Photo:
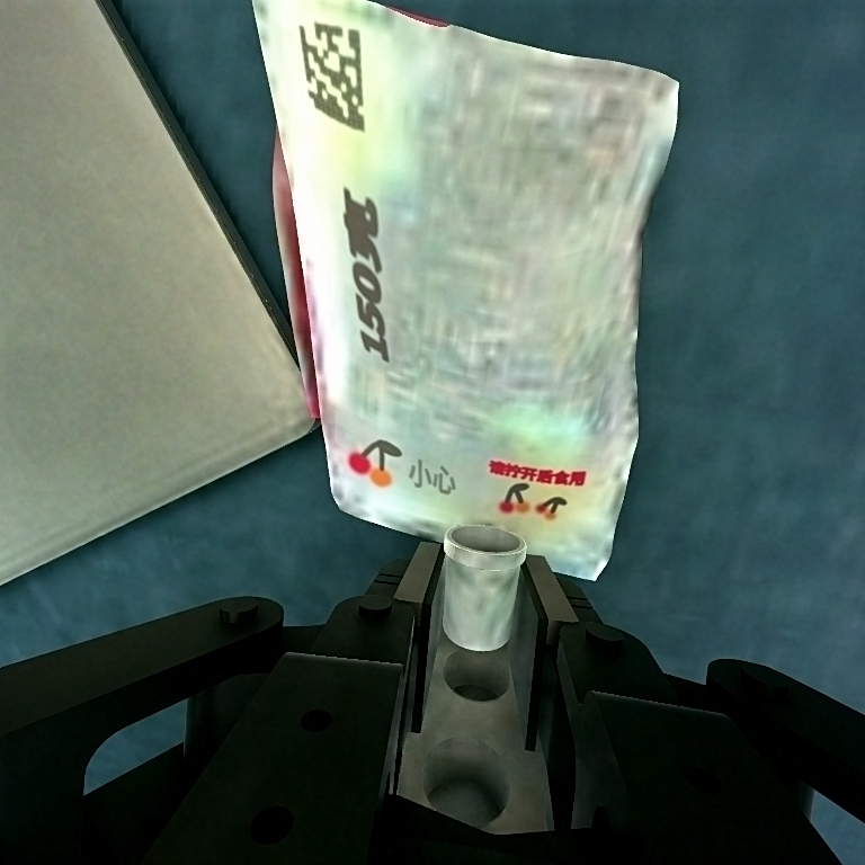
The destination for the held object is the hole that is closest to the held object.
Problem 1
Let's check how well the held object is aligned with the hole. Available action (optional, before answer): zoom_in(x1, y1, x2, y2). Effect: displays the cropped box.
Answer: zoom_in(190, 355, 700, 865)
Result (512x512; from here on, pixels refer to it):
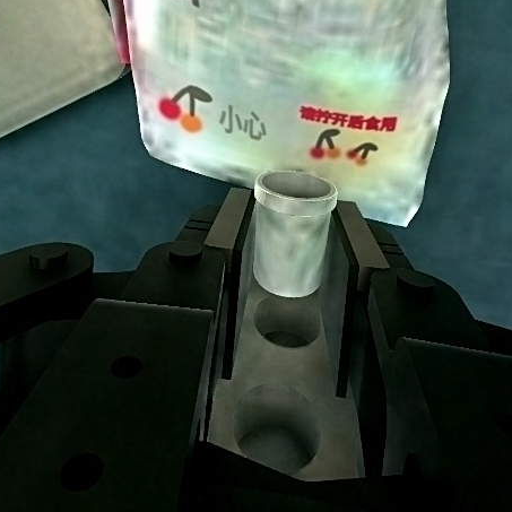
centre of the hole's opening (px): (276, 424)
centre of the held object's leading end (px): (286, 280)
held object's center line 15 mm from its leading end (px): (293, 214)
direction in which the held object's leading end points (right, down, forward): [-0.08, 0.99, 0.13]
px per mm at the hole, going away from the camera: 4.6
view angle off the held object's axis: 58.6 degrees
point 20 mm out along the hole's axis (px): (283, 347)
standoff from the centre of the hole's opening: 28.7 mm
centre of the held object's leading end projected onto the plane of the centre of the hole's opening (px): (277, 385)
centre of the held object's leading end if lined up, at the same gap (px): (286, 311)
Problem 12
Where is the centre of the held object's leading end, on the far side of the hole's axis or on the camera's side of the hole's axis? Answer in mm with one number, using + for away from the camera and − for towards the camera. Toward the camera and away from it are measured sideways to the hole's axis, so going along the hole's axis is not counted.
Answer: +8.9
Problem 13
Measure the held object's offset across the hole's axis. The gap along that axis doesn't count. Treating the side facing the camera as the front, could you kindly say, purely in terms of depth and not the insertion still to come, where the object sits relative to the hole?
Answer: Behind it
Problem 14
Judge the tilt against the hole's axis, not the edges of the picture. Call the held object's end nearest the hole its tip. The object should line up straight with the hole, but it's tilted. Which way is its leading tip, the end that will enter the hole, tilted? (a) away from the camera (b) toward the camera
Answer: b
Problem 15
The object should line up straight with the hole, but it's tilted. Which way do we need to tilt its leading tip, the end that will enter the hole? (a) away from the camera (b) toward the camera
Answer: a
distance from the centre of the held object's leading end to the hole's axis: 9.0 mm
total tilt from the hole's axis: 6.9 degrees
